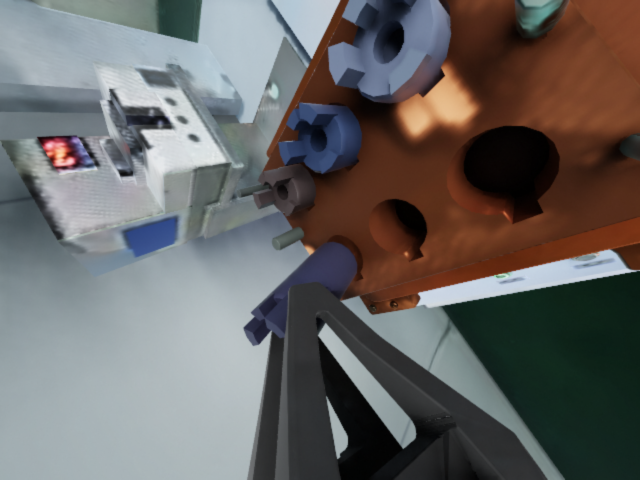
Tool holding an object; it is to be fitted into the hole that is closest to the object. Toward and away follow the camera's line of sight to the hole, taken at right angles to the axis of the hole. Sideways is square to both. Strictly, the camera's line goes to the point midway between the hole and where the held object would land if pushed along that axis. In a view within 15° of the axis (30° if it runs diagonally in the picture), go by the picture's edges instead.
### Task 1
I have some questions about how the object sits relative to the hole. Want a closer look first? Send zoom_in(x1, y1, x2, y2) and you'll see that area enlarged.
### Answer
zoom_in(170, 150, 390, 370)
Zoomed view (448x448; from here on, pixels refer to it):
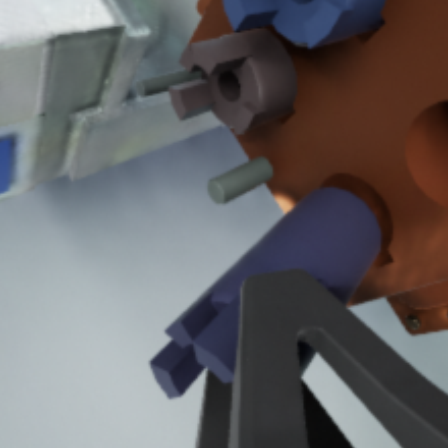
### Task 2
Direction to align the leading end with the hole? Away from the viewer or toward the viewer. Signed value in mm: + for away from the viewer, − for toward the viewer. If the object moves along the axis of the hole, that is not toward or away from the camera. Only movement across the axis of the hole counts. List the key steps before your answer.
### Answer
Leading end at [337, 226], hole at [356, 221]
Gap along the axis ≈ 7.6 mm
Pushed straight in, it lands at [352, 216]
Its miss has a component of 0.4 px away from the viewer
Scale that way ≈ 2.19 px/mm
Offset = 0.4 / 2.19 = 0.2 mm
=> -0.2
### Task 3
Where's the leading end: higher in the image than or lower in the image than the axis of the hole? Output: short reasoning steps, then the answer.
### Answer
Leading end at [337, 226], hole at [356, 221]
Gap along the axis ≈ 7.6 mm
Pushed straight in, it lands at [352, 216]
Its miss has a component of 6.7 px toward the top of the picture
Scale that way ≈ 3.17 px/mm
Offset = 6.7 / 3.17 = 2.1 mm
=> Higher
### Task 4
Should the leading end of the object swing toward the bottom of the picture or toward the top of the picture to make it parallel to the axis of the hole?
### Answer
Down
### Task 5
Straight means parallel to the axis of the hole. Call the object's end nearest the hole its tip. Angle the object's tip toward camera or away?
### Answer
toward
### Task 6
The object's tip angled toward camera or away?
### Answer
away
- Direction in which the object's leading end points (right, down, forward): [0.48, -0.44, 0.76]
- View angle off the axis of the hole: 46°
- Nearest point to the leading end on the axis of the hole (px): [342, 232]
